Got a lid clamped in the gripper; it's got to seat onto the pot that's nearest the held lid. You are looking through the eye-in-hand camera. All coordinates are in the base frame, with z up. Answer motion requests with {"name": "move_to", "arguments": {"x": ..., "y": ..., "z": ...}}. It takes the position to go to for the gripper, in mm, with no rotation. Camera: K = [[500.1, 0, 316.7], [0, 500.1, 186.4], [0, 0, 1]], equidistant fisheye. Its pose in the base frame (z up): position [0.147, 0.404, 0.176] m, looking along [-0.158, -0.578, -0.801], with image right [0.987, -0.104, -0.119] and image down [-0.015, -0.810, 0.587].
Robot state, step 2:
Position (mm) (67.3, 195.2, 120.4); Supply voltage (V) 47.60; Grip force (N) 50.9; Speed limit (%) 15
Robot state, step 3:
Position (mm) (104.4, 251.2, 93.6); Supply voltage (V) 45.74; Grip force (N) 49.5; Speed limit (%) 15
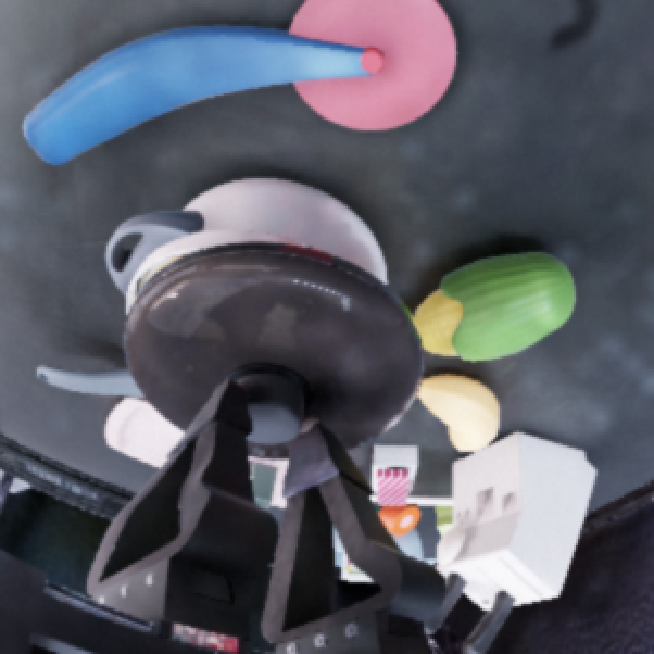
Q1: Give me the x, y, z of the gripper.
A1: (104.4, 251.2, 93.6)
